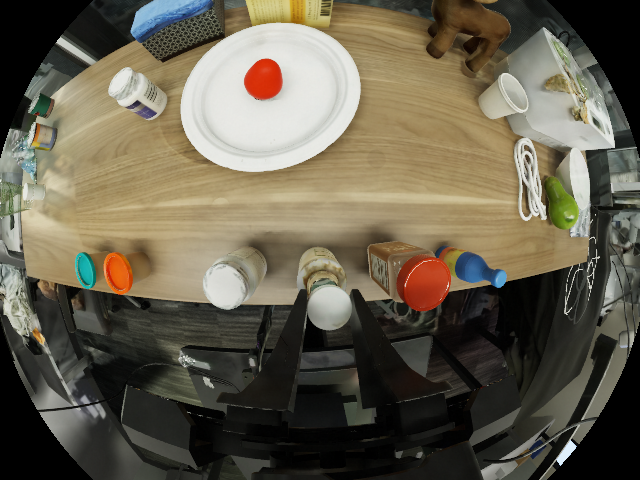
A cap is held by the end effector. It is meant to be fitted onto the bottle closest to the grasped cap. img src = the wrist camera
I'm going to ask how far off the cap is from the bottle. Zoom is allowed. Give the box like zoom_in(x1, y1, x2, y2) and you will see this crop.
zoom_in(280, 260, 380, 360)
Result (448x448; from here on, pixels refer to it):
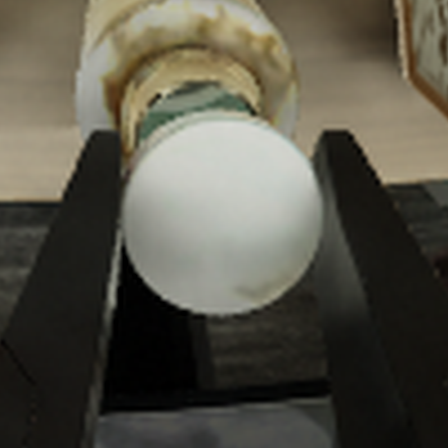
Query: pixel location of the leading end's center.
(215, 206)
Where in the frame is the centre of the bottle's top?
(198, 141)
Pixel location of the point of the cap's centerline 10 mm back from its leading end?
(222, 217)
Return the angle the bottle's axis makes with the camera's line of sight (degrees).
19.6
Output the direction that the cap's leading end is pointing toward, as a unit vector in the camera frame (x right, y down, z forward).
[-0.06, 0.15, 0.99]
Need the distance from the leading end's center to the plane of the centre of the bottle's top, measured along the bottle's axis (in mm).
28.0
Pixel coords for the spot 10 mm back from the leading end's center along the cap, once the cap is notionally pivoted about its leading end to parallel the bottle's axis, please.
(222, 236)
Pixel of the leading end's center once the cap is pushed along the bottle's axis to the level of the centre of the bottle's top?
(200, 141)
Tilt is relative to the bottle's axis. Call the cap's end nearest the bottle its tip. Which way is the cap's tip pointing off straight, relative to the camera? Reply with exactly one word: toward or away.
away
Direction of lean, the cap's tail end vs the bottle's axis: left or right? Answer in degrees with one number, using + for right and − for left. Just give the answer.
3.2
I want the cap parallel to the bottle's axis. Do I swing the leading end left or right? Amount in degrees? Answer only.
3.2° right
